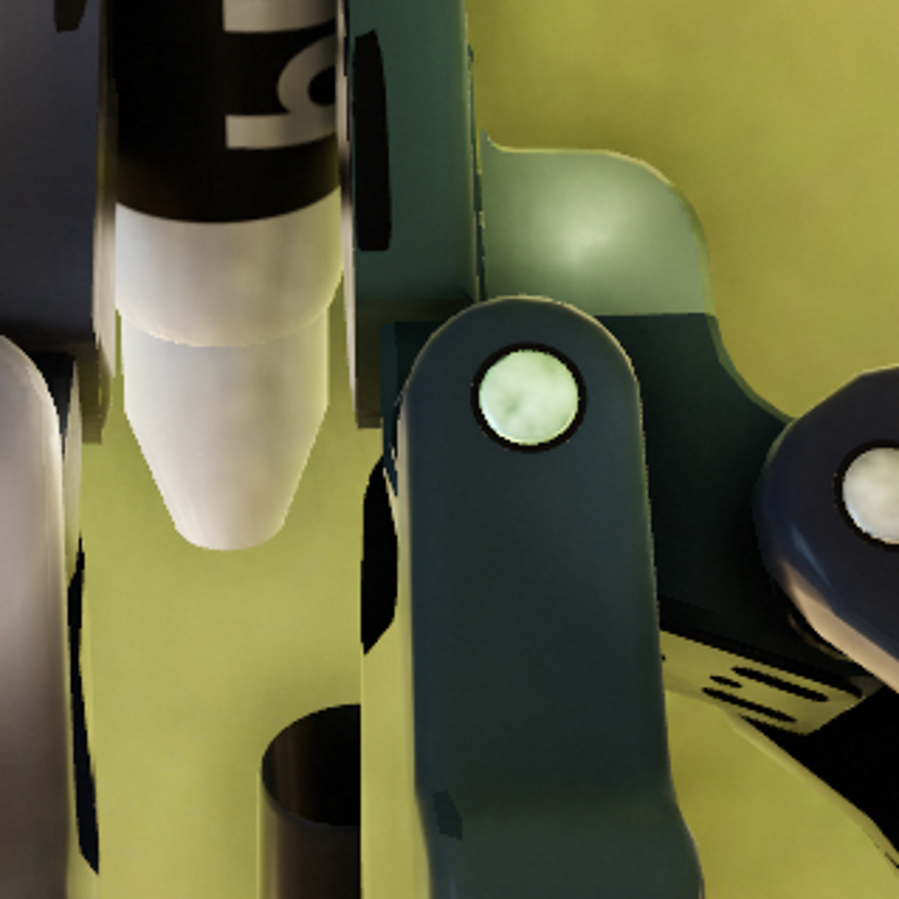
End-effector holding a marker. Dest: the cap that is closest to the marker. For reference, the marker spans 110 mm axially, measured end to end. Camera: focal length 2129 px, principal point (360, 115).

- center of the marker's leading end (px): (229, 517)
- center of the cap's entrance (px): (356, 765)
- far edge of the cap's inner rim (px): (349, 707)
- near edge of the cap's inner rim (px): (364, 828)
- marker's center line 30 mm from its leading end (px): (220, 145)
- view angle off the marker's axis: 55 deg
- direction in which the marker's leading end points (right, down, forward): [-0.01, 0.91, 0.41]
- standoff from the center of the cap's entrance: 22.9 mm
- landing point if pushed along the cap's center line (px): (254, 775)
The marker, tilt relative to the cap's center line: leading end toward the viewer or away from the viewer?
away
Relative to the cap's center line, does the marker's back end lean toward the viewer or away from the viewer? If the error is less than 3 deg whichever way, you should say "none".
toward
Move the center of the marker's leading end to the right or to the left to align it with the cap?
right
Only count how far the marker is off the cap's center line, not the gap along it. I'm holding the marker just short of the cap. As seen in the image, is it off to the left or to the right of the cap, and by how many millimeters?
To the left, 7.9 mm
